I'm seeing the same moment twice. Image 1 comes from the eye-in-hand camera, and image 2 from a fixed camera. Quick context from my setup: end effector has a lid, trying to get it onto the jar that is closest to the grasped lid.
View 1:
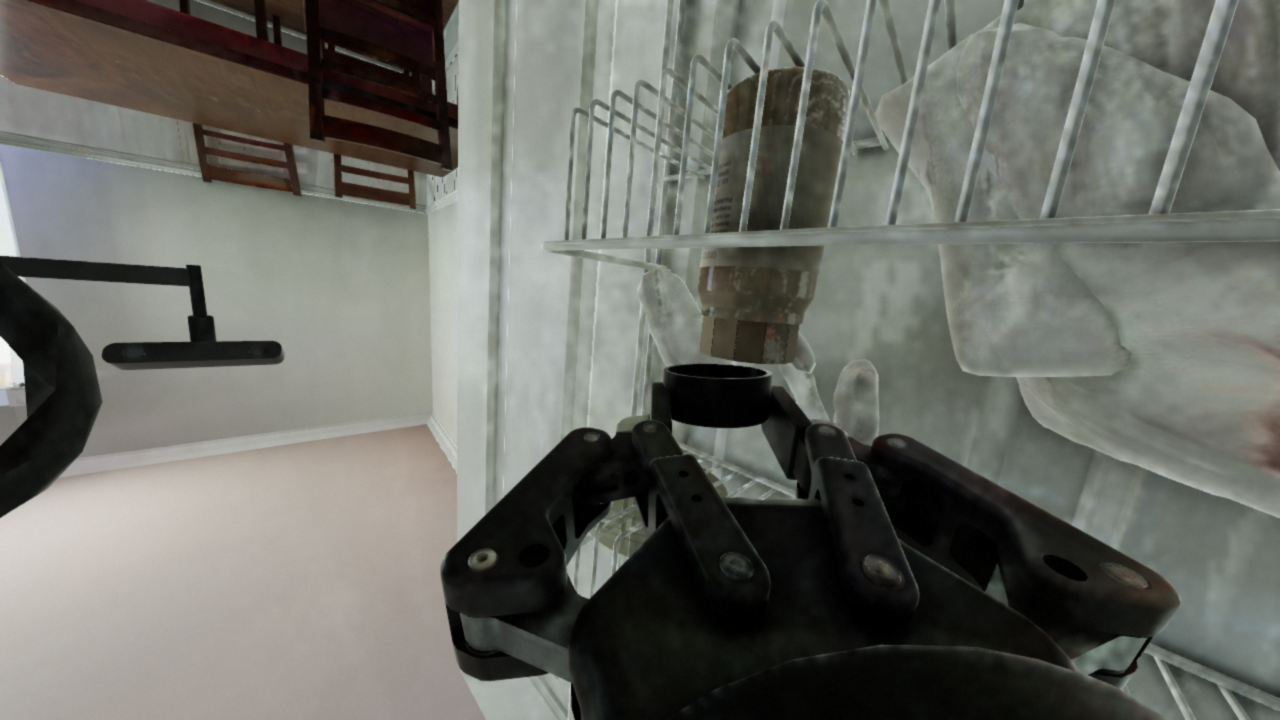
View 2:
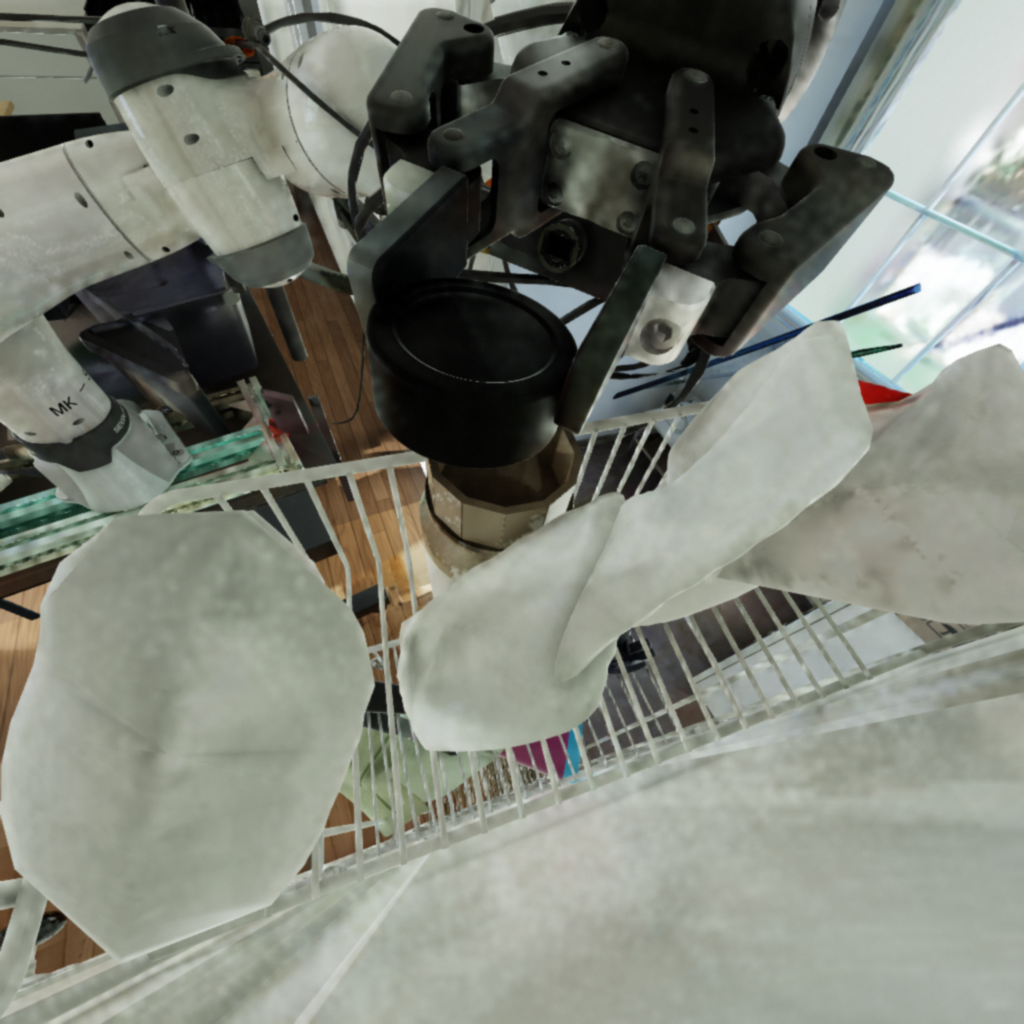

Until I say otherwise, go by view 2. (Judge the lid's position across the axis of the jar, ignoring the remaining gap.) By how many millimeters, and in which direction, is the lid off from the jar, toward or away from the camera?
8.5 mm away from the camera
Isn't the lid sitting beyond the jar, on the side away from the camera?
Yes
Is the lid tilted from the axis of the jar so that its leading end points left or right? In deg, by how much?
left, 5 degrees
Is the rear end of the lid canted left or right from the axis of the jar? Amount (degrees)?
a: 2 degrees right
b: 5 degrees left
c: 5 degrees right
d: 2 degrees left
c
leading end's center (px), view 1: [716, 370]
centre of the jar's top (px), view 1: [745, 355]
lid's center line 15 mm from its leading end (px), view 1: [715, 405]
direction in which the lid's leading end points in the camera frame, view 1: [0.01, -0.99, -0.12]
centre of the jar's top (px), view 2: [505, 448]
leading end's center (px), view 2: [469, 401]
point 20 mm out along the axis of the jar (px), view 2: [513, 383]
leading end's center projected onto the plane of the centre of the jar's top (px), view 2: [469, 421]
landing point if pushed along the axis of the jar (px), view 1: [718, 354]
